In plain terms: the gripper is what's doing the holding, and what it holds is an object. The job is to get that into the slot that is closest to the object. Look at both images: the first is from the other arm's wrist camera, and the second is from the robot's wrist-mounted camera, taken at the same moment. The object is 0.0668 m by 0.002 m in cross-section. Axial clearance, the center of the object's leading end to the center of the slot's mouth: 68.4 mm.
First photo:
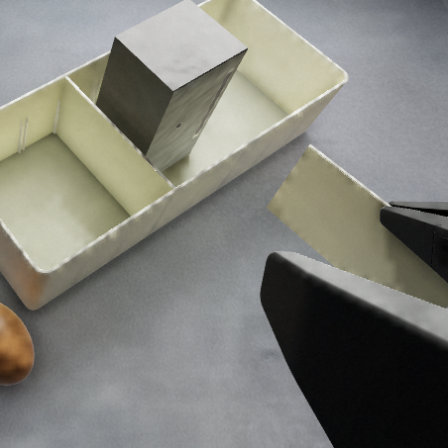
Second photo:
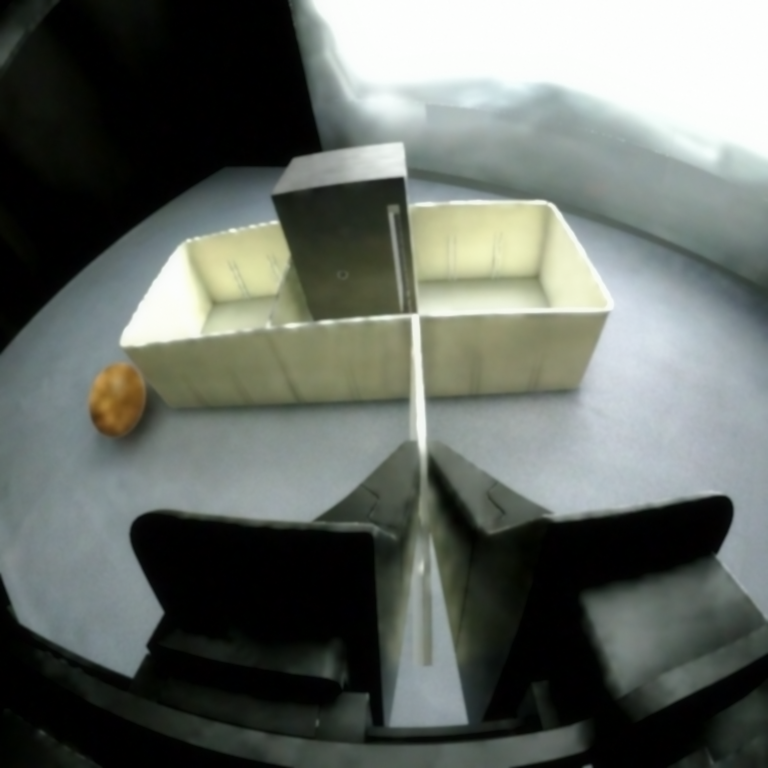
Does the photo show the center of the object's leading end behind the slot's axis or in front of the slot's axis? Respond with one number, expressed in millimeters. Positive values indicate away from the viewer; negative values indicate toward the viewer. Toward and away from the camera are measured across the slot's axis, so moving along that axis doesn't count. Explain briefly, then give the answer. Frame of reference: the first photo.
The first photo: leading end at (286, 177), slot at (211, 105)
The second photo: leading end at (413, 377), slot at (401, 269)
Let g be the gap along the axis, d the offset away from the first photo's camera, and s the offset downward in the first photo
s ≈ 1.5 mm
In the first photo it looks 68.0 mm out along the axis: 0.96 g + 0.27 d = 68.0
In the second photo it looks 4.6 mm across the axis (right is positive): 0.71 d - 0.71 s = 4.6
Solving: g = 68.6 mm, d = 8.0 mm
Final answer: 8.0

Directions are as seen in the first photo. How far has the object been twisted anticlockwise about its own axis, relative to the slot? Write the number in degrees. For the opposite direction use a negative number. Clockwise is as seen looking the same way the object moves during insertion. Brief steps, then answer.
Across its leading end, its midline runs from (266, 206) to (309, 144)
Matched to the slot, that would run from (269, 204) to (306, 146)
So it's rolled about 5° clockwise
Final answer: -5

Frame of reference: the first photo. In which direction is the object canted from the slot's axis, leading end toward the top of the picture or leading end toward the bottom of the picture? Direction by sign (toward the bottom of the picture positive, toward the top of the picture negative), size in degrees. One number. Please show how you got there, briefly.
Leading end at (286, 177)
50 mm back along its center line: (351, 230)
If it were straight, that would be at (348, 234)
The difference has a component of 5.2 px toward the top of the picture
At about 1.69 px/mm, that's 5.2 / 1.69 = 3.1 mm
Its back end leans asin(3.1 / 50) = 4° that way, so its leading end points toward the bottom of the picture
Final answer: 4

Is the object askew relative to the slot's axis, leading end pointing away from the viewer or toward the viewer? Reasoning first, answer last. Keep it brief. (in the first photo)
If it were straight, the object would be seen about 83° from end-on
It's seen about 80° from end-on
Its back end leans 83 - 80 = 3° toward the viewer, so its leading end points away from the viewer
Final answer: away
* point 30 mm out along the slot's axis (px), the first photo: (243, 134)
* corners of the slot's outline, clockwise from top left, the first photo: (227, 74), (232, 71), (198, 132), (194, 135)
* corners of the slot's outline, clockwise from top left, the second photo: (388, 212), (398, 212), (410, 315), (402, 316)
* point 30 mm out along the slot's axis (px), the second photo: (401, 305)
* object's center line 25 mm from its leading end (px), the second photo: (415, 424)
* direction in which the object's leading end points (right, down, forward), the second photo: [0.02, -0.75, 0.67]
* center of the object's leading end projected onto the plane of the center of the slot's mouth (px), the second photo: (409, 278)
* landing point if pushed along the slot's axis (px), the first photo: (212, 109)
